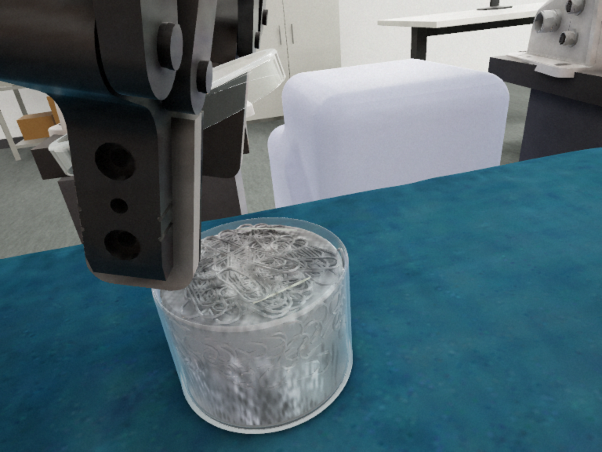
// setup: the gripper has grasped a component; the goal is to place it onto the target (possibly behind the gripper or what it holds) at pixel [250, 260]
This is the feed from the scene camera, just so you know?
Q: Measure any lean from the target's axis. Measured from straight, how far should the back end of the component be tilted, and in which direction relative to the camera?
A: 4.0°, toward the camera
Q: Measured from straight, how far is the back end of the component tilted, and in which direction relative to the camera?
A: 4.0°, away from the camera
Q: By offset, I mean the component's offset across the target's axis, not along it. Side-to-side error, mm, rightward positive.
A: -11.8 mm
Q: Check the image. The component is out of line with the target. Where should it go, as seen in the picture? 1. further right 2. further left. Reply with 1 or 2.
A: 1
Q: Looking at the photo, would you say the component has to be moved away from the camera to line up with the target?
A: No
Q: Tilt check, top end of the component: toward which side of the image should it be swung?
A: Right
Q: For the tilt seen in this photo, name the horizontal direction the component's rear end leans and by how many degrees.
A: Left, 14.8°
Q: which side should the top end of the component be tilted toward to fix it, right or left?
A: right
